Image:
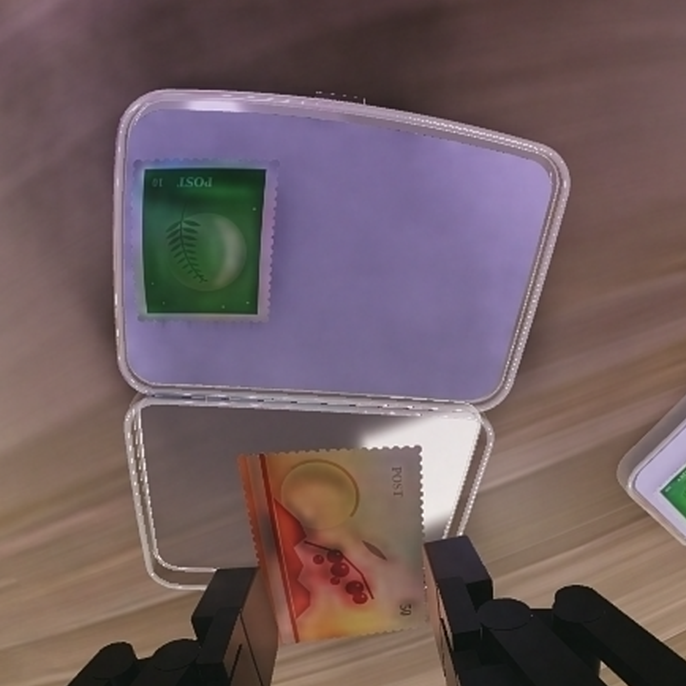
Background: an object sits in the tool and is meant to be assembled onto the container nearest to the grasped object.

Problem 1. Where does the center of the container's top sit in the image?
(318, 402)
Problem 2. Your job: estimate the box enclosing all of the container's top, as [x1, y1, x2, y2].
[120, 83, 580, 590]
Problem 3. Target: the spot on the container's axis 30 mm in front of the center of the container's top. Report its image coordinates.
(331, 499)
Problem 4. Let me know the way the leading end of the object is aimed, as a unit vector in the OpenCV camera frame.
[-0.09, -0.40, 0.91]
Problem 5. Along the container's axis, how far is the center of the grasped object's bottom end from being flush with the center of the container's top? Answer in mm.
28.3 mm
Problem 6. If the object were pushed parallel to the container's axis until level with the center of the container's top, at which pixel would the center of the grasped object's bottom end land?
(326, 457)
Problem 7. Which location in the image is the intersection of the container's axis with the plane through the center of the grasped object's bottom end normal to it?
(330, 492)
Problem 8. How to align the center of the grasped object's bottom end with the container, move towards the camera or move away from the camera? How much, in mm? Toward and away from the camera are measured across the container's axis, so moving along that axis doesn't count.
13.9 mm towards
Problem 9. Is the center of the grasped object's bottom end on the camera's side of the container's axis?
No
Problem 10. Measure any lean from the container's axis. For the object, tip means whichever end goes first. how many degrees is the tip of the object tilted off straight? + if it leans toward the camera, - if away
-13°
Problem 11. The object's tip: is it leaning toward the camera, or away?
away
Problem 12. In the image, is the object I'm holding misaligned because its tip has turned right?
Yes
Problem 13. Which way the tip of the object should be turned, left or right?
It should be turned to the left.
